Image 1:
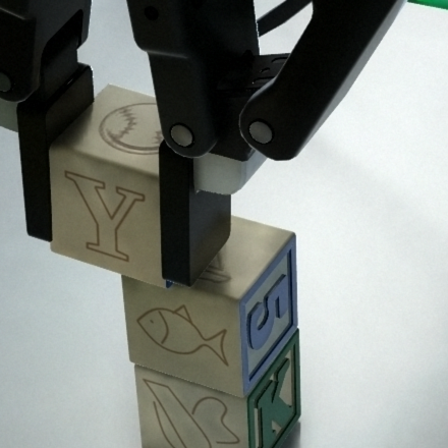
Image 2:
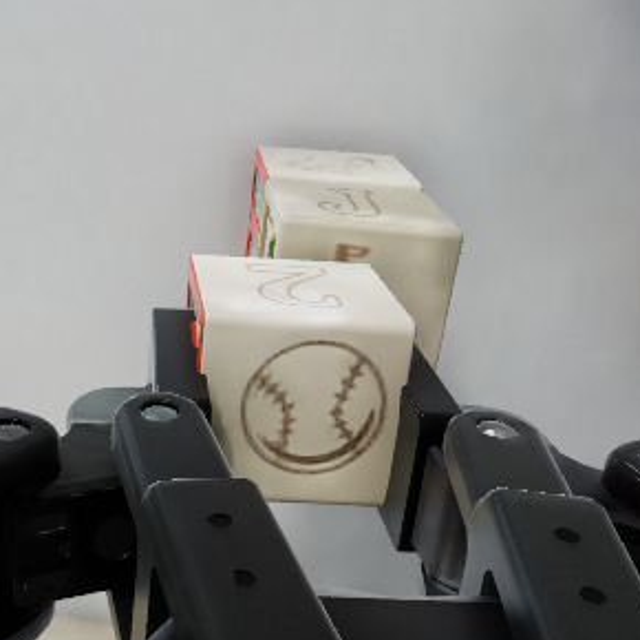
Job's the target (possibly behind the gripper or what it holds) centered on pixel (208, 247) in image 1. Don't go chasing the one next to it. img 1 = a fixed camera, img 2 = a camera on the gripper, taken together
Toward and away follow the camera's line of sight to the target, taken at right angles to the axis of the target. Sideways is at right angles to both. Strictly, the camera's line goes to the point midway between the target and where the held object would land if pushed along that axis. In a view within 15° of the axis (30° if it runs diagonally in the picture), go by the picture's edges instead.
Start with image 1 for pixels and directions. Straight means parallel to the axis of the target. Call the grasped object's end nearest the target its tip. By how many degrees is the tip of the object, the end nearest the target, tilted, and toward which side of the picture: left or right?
3° to the left

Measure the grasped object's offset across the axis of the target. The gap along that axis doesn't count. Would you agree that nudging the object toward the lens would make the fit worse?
No

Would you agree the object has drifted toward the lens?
No

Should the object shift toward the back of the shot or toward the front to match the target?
Toward the front

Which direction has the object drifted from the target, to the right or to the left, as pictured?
It has drifted to the left.

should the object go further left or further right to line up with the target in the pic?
further right

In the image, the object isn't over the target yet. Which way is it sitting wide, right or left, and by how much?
Left, 15.9 mm
